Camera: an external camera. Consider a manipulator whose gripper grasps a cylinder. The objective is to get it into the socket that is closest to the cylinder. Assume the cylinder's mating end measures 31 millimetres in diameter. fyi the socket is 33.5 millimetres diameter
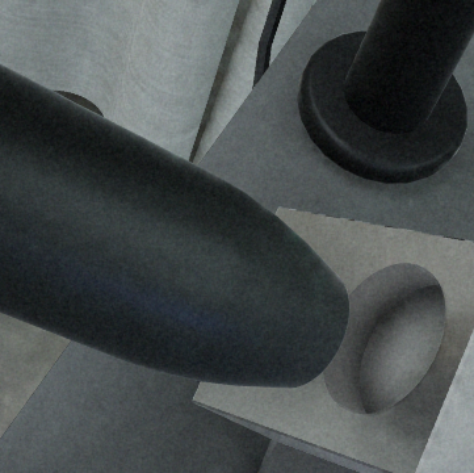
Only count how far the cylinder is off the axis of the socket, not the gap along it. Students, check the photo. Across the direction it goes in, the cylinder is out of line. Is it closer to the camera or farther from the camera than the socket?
Farther

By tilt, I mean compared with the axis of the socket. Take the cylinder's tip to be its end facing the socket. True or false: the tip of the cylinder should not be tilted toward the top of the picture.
True

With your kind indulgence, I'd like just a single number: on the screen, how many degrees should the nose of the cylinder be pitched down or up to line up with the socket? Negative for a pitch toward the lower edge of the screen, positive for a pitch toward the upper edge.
-3°

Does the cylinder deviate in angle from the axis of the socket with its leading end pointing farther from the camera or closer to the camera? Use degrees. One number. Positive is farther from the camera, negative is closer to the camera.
-2

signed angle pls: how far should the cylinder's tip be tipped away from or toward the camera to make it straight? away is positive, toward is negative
+2°

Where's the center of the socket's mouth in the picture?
(382, 337)

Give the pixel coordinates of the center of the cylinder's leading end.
(311, 331)

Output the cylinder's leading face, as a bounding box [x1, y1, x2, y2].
[270, 273, 354, 390]

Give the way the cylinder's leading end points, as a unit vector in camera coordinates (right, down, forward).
[0.70, 0.37, 0.61]

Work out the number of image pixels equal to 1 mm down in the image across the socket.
4.9

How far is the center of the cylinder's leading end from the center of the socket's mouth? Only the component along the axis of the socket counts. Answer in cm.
1.3 cm

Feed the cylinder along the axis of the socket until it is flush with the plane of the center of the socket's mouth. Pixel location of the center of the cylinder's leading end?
(355, 355)
